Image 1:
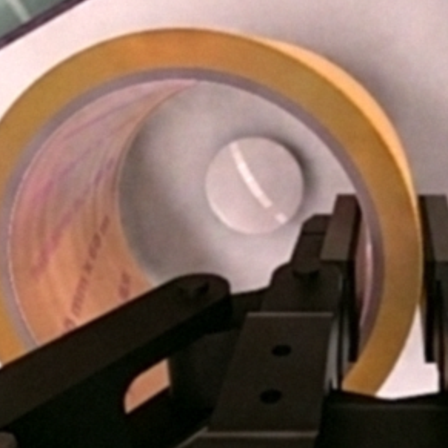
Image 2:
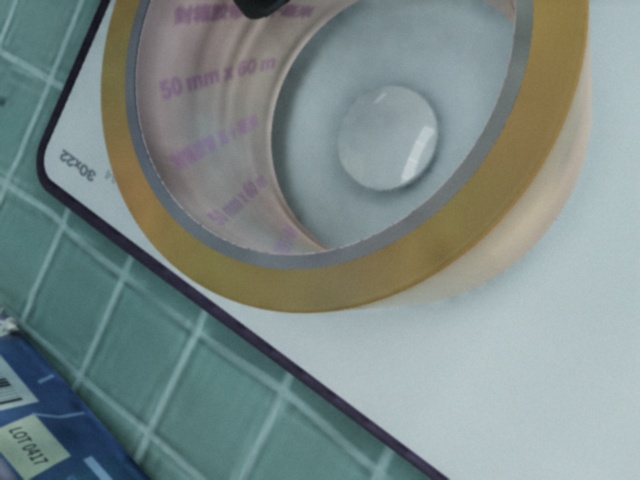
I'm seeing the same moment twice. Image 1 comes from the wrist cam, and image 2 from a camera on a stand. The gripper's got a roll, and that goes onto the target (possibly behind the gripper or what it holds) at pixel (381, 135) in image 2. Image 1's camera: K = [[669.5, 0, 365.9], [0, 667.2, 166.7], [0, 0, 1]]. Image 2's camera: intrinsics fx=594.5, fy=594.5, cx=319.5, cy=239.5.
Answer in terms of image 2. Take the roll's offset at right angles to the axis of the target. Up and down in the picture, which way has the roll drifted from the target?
Up
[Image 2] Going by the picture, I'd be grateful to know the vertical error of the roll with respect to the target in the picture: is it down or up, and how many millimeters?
Up, 1.8 mm
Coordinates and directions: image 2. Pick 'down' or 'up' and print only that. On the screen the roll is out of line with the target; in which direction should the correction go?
down
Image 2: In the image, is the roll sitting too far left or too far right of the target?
Right
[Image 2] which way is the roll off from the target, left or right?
right
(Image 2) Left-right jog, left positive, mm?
4.5 mm
